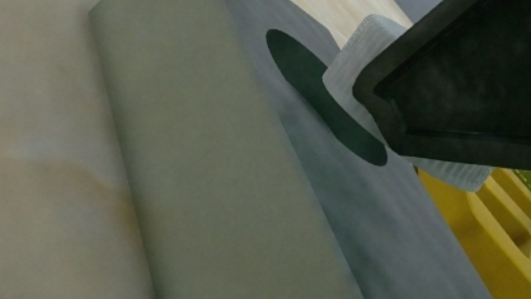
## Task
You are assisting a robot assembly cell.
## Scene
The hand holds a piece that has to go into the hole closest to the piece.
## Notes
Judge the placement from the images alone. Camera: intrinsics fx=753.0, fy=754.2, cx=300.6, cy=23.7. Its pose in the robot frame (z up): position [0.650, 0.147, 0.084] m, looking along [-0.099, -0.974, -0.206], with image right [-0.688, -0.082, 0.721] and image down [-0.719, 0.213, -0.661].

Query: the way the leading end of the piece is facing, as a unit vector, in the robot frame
[-0.22, 0.06, -0.97]
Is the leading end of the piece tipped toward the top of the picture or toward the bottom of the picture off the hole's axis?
down
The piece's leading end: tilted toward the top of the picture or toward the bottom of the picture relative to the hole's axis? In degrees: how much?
down, 13°
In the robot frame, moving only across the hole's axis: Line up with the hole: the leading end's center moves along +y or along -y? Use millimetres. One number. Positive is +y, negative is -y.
-10.6
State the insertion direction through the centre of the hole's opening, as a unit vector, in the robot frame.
[0.00, 0.00, -1.00]
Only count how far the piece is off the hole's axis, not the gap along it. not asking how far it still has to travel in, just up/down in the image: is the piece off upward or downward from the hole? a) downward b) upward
a
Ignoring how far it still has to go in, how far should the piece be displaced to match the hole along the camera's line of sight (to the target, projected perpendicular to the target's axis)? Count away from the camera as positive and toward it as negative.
+7.8 mm
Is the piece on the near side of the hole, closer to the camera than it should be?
Yes
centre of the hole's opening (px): (327, 95)
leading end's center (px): (400, 129)
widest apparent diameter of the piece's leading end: 193 px
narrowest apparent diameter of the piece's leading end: 39 px
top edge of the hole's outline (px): (271, 28)
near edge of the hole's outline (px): (306, 107)
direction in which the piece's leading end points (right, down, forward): [-0.55, 0.82, 0.17]
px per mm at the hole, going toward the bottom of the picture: 5.7
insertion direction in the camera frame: [-0.72, 0.66, 0.21]
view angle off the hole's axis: 76°
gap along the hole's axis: 7.5 mm
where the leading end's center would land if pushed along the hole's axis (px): (366, 158)
